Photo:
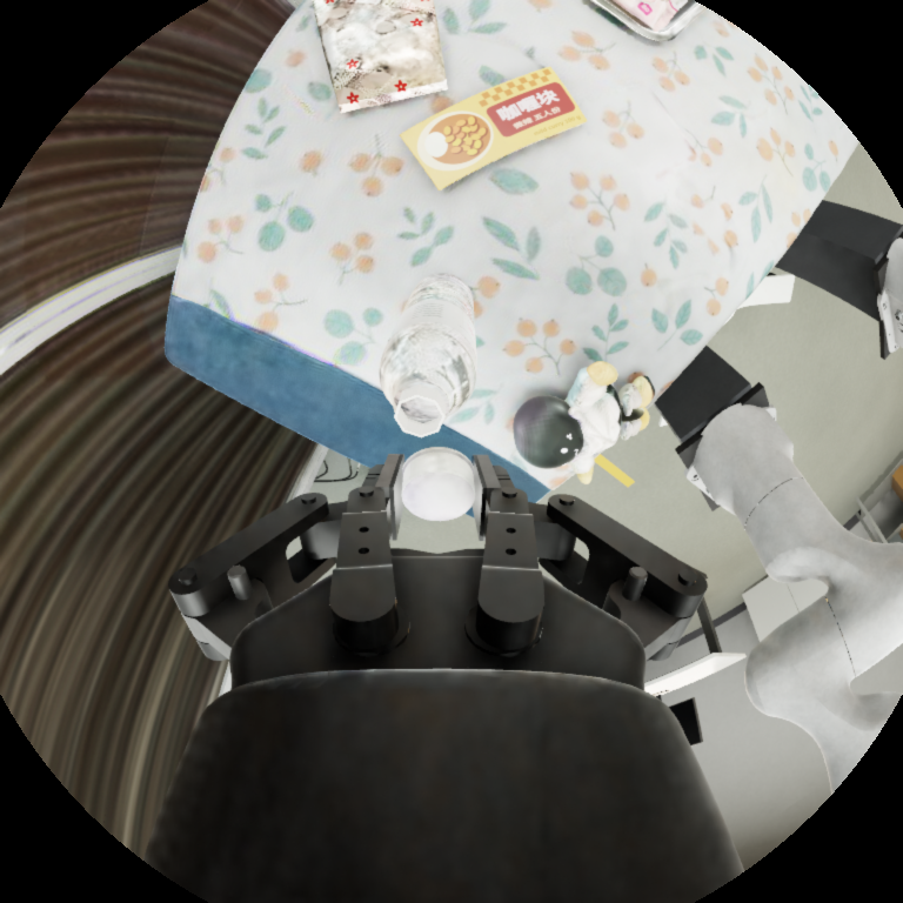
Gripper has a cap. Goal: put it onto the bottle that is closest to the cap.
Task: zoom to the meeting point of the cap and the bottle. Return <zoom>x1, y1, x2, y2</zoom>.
<zoom>360, 360, 530, 530</zoom>
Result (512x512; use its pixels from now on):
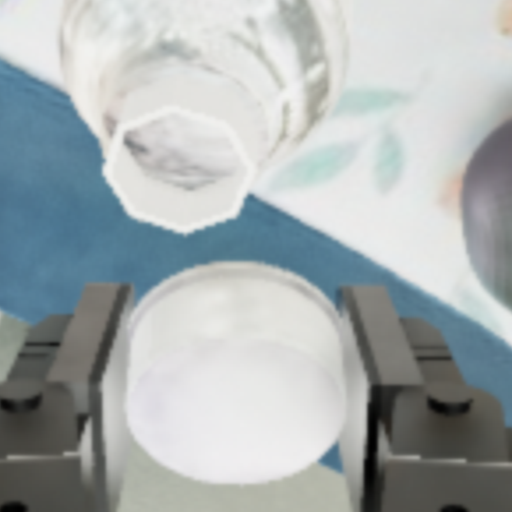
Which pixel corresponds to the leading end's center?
(235, 346)
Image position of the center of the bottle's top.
(178, 171)
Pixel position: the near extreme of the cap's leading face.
(250, 261)
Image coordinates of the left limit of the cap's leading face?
(126, 335)
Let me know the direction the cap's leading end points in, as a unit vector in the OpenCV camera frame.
[-0.03, -0.64, 0.77]
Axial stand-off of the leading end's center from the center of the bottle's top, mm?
35.4 mm
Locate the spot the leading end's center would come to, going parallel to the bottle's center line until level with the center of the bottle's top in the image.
(248, 201)
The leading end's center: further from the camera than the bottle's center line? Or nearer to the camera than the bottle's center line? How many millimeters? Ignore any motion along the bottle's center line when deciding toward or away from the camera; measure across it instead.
4.1 mm further
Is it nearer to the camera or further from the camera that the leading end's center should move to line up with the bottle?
nearer
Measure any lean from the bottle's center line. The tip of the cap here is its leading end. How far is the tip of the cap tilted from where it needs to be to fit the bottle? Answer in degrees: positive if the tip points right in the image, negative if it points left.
-3.3°
